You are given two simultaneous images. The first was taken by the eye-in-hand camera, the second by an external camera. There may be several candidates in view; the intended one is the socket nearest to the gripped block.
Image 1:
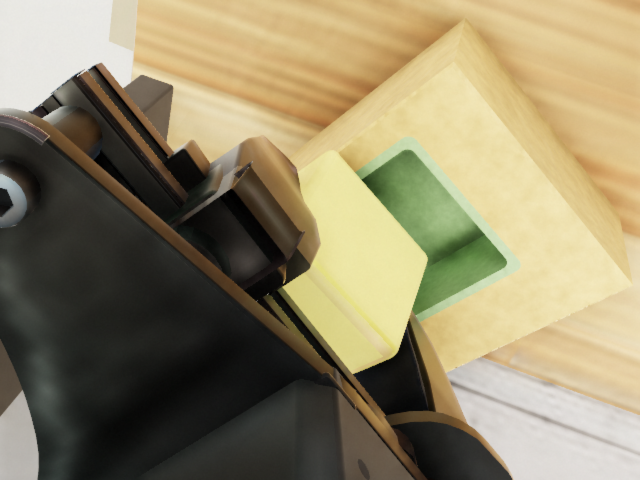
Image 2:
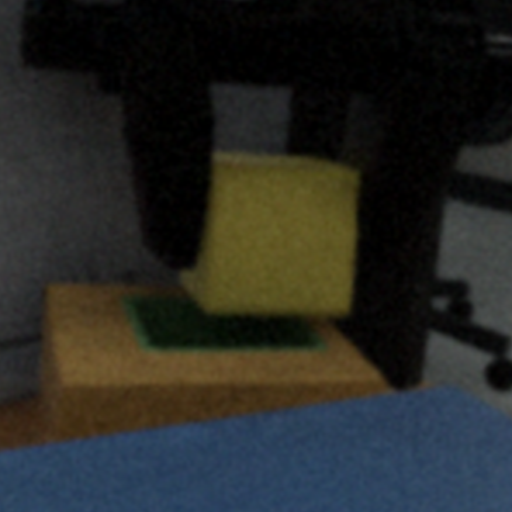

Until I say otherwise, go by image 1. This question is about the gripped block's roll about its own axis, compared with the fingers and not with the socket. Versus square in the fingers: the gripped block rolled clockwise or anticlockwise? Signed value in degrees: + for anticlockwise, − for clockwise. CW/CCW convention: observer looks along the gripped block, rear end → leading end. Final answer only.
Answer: 6
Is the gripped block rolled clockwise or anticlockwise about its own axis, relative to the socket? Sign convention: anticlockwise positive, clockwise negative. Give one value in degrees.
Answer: -1
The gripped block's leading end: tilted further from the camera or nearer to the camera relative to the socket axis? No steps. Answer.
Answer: nearer
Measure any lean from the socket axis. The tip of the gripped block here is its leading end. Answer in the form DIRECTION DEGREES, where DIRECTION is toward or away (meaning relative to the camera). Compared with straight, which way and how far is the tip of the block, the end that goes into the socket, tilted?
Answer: toward 4
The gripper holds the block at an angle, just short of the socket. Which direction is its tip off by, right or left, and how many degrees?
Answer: Right, 3 degrees
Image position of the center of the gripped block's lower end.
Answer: [333, 232]
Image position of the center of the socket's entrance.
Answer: [399, 244]
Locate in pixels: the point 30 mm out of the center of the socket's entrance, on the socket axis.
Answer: [373, 339]
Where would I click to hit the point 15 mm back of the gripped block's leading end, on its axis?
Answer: [310, 276]
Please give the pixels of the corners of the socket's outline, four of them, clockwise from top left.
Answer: [295, 226], [409, 146], [510, 264], [392, 327]
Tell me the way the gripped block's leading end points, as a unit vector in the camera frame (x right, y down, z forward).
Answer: [0.31, -0.56, 0.77]
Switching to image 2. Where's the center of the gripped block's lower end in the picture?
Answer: [261, 302]
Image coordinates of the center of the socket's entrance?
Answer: [219, 321]
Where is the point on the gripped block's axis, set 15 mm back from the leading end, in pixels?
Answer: [267, 231]
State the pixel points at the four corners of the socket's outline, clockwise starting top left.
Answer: [129, 298], [277, 299], [319, 347], [150, 348]
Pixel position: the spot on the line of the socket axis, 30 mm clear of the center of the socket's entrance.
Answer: [231, 173]
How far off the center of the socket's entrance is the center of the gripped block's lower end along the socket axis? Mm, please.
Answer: 1.5 mm
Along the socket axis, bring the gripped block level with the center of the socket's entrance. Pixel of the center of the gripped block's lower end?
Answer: [260, 308]
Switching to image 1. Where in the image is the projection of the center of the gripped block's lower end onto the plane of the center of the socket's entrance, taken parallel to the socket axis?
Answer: [334, 229]
